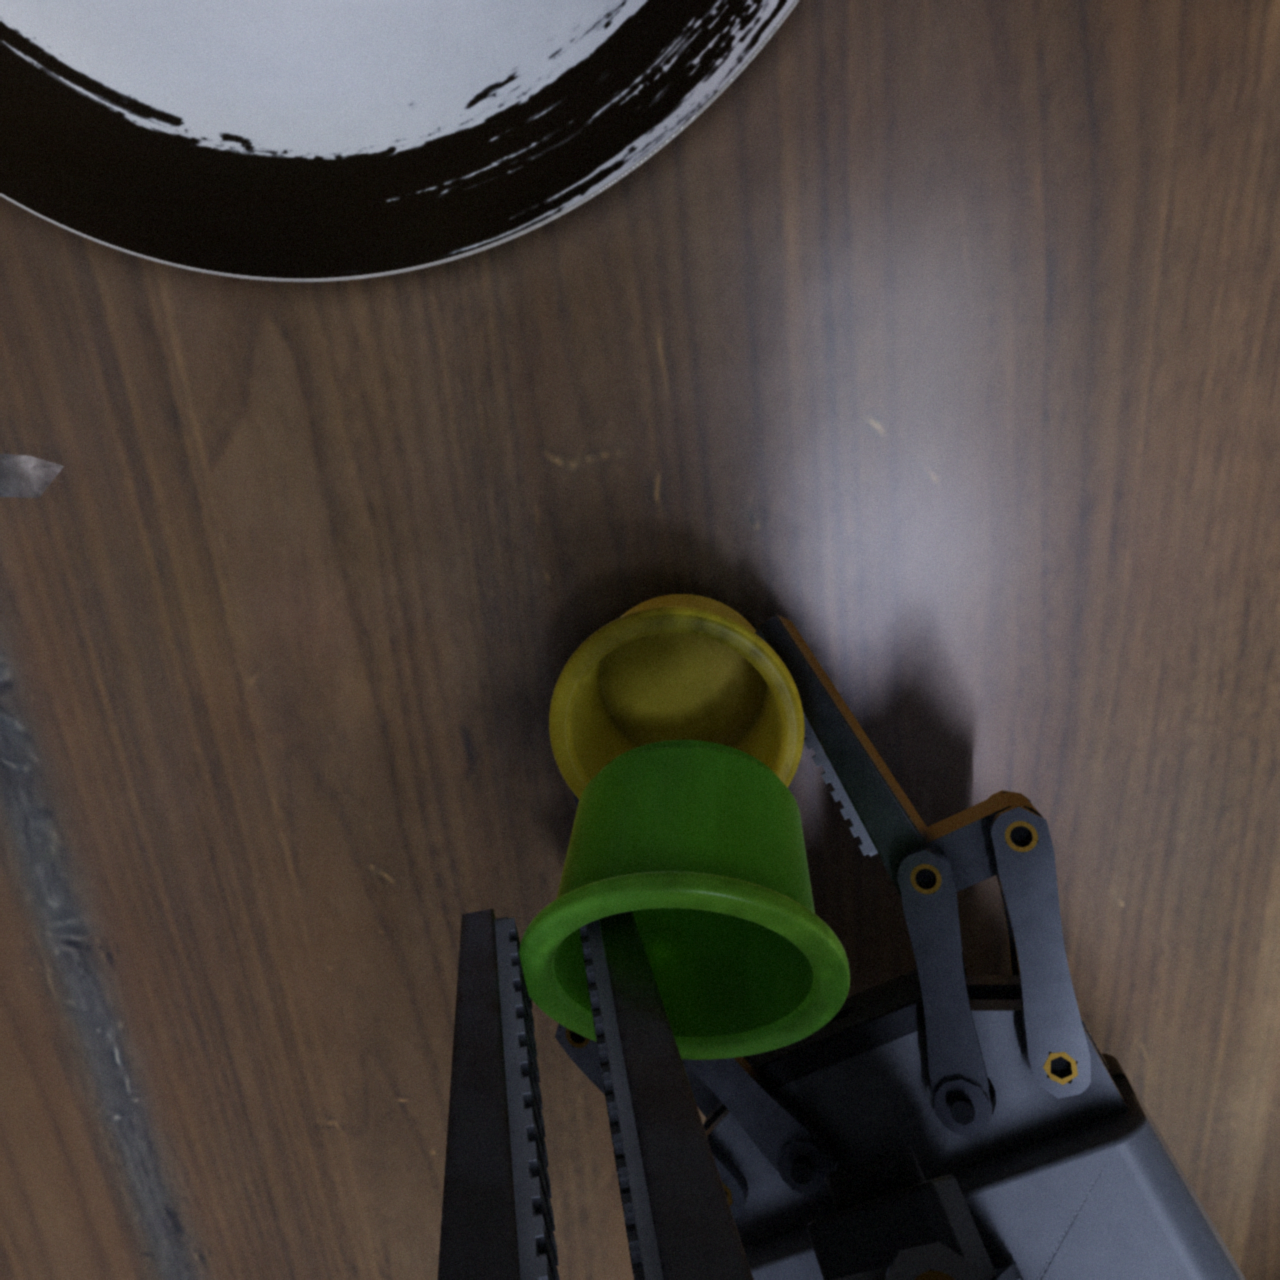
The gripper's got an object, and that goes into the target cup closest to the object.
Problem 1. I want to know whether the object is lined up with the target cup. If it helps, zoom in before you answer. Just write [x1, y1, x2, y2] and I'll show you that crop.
[420, 600, 920, 1100]
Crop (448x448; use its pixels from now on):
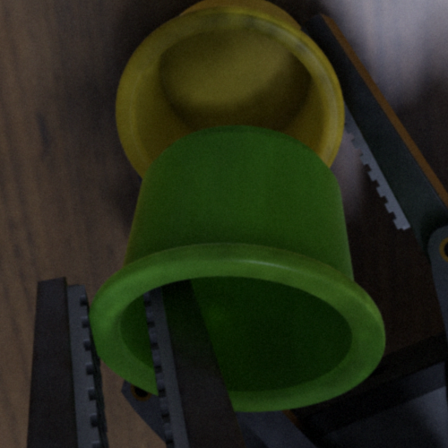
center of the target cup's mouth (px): [227, 119]
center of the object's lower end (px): [240, 185]
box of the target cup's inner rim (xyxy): [135, 30, 322, 202]
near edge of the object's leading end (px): [247, 124]
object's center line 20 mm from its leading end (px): [237, 272]
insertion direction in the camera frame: [0.08, -0.32, 0.94]
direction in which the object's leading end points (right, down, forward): [0.07, -0.65, 0.75]
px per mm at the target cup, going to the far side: 3.8
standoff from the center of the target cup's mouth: 31.5 mm
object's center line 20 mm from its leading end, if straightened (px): [237, 241]
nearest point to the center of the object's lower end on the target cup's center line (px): [221, 184]
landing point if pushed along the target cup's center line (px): [244, 120]
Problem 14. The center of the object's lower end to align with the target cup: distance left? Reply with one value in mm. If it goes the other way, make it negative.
3.9
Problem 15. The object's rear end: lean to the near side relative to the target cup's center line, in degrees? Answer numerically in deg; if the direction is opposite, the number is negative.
-22
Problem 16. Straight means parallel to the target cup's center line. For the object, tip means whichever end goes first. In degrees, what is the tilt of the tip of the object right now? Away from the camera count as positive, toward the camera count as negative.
-22°
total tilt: 22°
